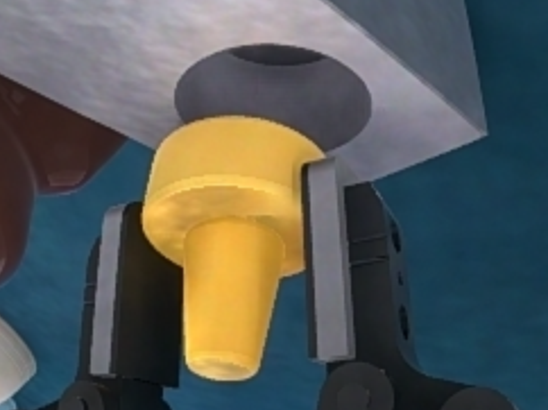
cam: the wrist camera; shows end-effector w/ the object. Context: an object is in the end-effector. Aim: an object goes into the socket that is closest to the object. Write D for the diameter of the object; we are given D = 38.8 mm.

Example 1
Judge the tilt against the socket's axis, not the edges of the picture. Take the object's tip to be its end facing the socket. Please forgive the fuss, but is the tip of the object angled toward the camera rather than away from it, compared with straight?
No
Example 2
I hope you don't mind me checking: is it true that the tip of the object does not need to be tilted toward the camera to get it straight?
No
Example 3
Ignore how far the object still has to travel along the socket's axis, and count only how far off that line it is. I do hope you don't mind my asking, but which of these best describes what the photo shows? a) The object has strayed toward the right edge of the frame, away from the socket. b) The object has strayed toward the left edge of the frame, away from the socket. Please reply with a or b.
b
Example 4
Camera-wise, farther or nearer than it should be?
Farther
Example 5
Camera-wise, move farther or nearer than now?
Nearer
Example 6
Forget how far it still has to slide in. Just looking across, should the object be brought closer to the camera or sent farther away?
closer
